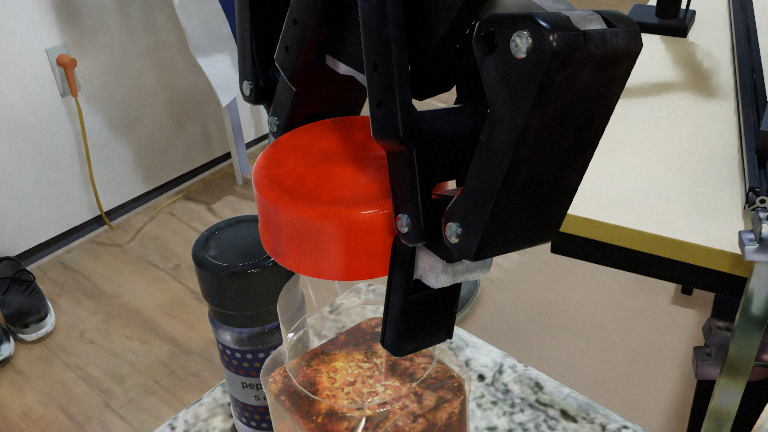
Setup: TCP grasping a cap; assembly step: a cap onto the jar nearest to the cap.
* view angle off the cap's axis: 56 degrees
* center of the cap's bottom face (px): (356, 222)
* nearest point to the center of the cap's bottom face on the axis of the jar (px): (346, 217)
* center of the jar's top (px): (355, 297)

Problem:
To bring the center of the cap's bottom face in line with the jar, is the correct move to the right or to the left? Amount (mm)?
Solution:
2.8 mm left

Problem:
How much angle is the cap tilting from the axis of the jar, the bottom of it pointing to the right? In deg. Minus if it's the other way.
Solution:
-1

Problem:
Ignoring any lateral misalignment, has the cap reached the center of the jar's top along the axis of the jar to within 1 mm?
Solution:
no
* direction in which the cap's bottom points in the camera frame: [0.06, 0.83, 0.56]
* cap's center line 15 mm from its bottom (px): (352, 179)
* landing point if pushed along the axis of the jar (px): (365, 302)

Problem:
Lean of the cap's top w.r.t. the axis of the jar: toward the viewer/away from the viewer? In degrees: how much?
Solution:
1 degree away
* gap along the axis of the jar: 31.7 mm
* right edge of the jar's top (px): (434, 287)

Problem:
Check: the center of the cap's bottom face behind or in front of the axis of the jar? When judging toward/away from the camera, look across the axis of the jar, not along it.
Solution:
in front

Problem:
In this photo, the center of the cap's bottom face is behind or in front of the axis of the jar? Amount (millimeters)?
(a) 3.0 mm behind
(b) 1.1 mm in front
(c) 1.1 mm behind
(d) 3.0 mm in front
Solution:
d
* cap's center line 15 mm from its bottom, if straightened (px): (351, 179)
